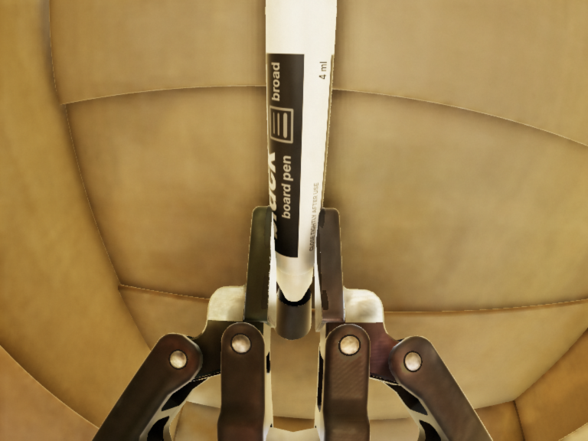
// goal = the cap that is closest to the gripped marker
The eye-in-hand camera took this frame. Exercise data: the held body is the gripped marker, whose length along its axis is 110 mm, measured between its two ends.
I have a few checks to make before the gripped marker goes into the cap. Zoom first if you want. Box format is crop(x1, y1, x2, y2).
crop(220, 190, 370, 340)
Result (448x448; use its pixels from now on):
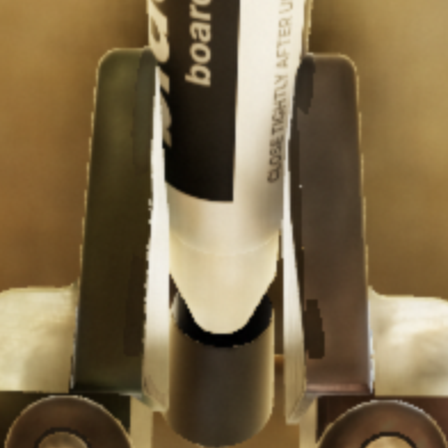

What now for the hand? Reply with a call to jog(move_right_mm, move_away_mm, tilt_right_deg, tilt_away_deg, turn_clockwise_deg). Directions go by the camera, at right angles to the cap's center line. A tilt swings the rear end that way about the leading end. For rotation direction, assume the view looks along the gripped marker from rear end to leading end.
jog(0.1, 1.9, 1, 0, 0)
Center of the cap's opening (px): (222, 310)
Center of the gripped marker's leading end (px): (221, 312)
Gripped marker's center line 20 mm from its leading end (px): (224, 208)
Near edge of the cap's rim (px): (219, 348)
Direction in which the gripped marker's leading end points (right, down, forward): [-0.02, 0.83, 0.56]
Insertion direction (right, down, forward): [-0.04, 0.83, 0.56]
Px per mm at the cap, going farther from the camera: 5.1
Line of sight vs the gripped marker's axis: 41 deg
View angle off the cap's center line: 42 deg
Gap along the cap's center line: 2 mm
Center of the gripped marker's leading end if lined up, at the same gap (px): (222, 302)
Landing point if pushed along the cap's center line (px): (220, 320)
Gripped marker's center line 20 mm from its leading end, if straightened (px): (228, 207)
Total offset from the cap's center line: 2 mm
